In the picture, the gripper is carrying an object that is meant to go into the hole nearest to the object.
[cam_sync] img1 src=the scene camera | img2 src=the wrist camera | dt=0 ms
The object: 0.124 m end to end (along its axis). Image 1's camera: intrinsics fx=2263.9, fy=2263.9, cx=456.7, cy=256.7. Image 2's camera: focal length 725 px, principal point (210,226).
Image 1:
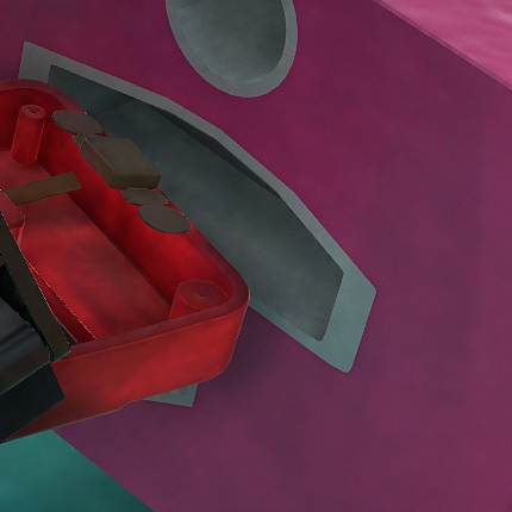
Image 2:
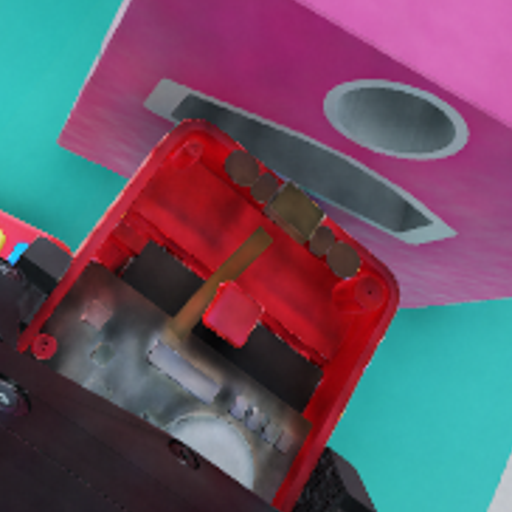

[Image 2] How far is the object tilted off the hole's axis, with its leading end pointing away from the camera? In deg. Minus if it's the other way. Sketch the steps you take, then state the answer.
If it were straight, the object would be seen about 69° from end-on
It's seen about 63° from end-on
Its back end leans 69 - 63 = 6° closer to the camera, so its leading end points farther from the camera
So: 6
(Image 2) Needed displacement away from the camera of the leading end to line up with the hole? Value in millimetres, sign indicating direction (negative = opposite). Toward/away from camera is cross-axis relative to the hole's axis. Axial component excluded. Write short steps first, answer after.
Image 2: leading end at (295,202), hole at (309,166)
Image 1: leading end at (148,205), hole at (187,185)
Let g be the gap along the axis, d the offset away from image 2's camera, and s the offset to the right in image 2
s ≈ -0.2 mm
In image 2 it looks 8.2 mm out along the axis: 0.91 g + 0.4 d = 8.2
In image 1 it looks 0.2 mm across the axis (down is positive): 0.86 d + 0.5 s = 0.2
Solving: g = 8.9 mm, d = 0.3 mm
So: -0.3
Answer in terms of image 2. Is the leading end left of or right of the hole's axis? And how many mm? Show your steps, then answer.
Leading end at (295,202), hole at (309,166)
Gap along the axis ≈ 8.8 mm
Pushed straight in, it lands at (308,166)
Its miss has a component of 1.1 px left
Scale that way ≈ 4.55 px/mm
Offset = 1.1 / 4.55 = 0.2 mm
So: 0.2 mm left
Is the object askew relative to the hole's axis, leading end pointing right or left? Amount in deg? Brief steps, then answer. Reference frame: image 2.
Leading end at (295,202)
50 mm back along its center line: (170,400)
If it were straight, that would be at (216,426)
The difference has a component of 50.7 px left
At about 5.15 px/mm, that's 50.7 / 5.15 = 9.8 mm
Its back end leans asin(9.8 / 50) = 11° that way, so its leading end points right
So: 11 degrees right
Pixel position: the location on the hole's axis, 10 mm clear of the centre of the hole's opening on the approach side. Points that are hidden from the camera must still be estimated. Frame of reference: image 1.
(144,206)
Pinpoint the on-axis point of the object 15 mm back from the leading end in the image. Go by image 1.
(66,223)
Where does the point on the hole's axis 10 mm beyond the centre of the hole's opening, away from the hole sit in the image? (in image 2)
(295,206)
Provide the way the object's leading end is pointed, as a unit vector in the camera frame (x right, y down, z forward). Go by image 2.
[0.52, -0.77, 0.37]
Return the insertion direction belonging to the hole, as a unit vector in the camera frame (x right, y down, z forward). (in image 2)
[0.35, -0.89, 0.29]
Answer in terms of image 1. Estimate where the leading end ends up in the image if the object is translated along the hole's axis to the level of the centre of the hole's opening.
(186,186)
